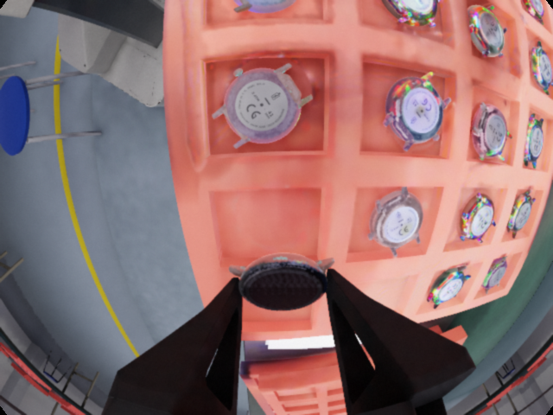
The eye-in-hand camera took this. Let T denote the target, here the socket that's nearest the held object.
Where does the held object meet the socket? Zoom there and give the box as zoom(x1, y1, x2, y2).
zoom(140, 110, 380, 350)
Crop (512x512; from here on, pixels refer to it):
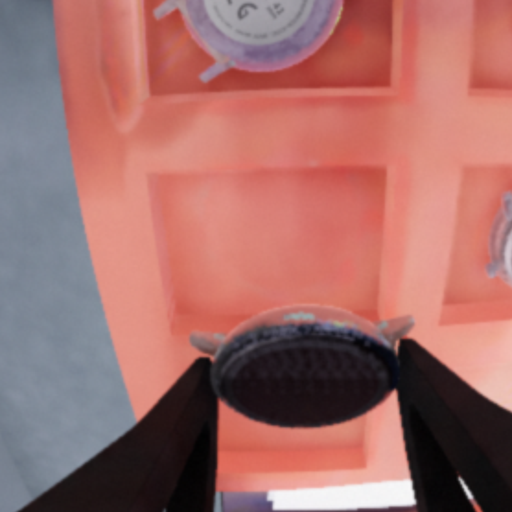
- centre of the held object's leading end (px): (304, 350)
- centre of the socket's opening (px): (273, 258)
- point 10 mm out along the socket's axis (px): (272, 276)
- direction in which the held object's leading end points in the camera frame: [-0.01, -0.60, 0.80]
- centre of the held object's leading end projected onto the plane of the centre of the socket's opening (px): (301, 278)
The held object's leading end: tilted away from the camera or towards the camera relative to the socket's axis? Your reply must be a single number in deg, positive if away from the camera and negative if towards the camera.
-13.6
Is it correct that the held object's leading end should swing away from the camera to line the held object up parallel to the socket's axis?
yes
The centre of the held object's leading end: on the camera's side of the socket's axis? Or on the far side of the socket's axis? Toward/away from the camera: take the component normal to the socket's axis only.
far side
